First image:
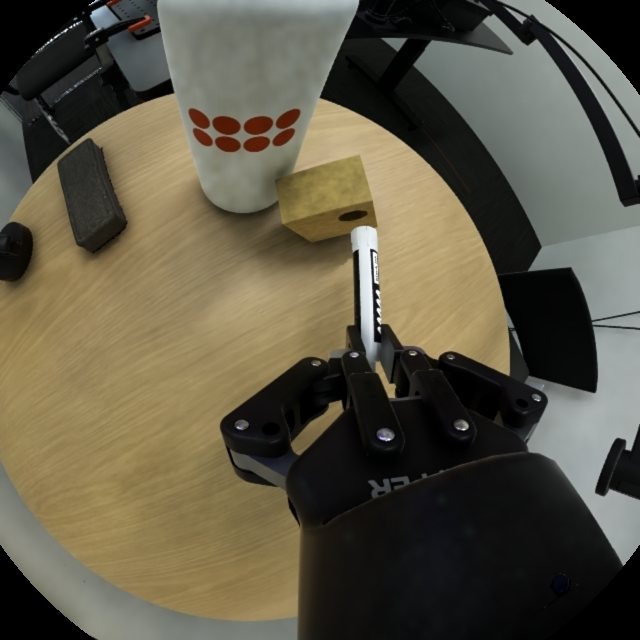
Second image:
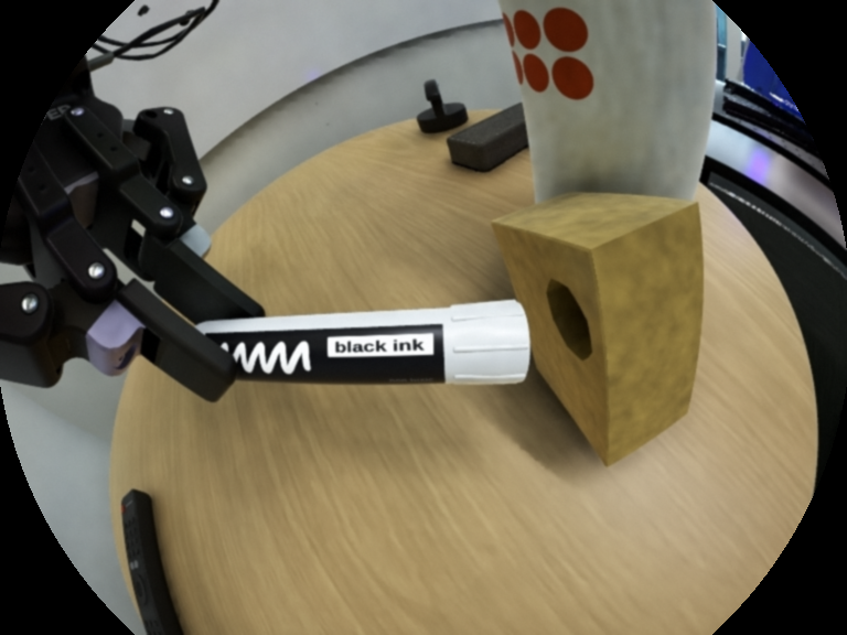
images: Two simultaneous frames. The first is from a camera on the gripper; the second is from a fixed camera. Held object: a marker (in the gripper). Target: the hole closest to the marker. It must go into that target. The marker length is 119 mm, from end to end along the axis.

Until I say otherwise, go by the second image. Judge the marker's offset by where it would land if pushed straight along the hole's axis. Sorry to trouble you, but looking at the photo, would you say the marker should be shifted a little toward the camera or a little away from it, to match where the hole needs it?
away
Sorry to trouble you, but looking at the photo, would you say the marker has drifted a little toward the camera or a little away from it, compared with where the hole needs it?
toward
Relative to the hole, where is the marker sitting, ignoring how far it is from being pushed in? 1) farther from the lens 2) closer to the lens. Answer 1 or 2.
2
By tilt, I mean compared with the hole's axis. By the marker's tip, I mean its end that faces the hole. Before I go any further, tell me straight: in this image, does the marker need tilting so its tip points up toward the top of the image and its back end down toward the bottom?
Yes
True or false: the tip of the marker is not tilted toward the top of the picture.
True
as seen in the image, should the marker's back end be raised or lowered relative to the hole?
it should be lowered.
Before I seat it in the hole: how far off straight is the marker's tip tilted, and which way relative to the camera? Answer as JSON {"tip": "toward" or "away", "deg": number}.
{"tip": "away", "deg": 5}
